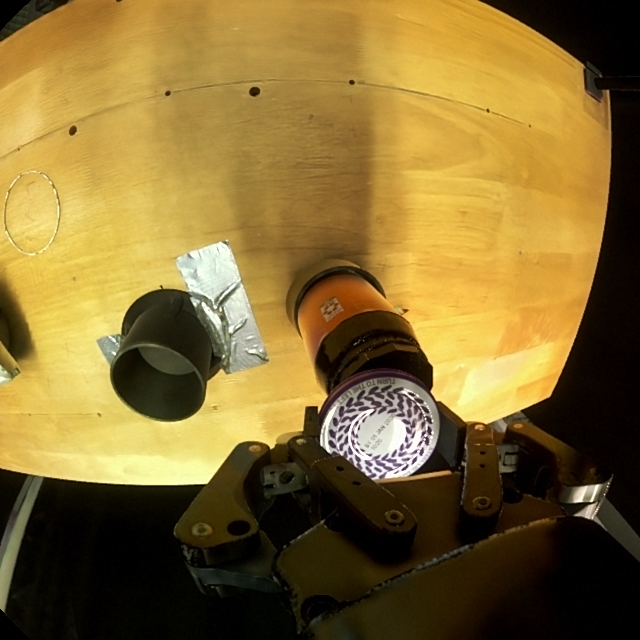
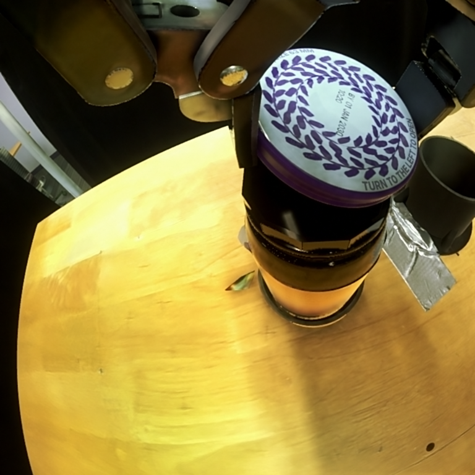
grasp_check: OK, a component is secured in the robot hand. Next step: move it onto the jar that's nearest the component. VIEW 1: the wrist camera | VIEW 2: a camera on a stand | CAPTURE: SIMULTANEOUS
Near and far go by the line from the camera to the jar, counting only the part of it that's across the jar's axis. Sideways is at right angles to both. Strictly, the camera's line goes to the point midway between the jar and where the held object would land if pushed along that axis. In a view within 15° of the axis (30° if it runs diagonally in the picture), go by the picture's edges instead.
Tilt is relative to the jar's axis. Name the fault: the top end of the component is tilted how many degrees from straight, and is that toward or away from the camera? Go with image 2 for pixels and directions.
16 degrees toward the camera
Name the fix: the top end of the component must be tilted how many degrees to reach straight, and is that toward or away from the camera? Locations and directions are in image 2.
16 degrees away from the camera
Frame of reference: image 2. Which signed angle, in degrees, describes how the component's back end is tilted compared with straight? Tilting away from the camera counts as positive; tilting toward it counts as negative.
-16°
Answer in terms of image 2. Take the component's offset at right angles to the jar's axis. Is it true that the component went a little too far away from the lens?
Yes
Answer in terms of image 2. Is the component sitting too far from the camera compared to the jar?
Yes
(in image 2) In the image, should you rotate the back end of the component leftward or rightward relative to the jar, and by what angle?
Leftward, 19°
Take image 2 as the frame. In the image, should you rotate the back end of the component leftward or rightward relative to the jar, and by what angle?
Leftward, 19°
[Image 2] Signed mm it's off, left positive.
-6.0 mm
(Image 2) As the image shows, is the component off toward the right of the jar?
Yes
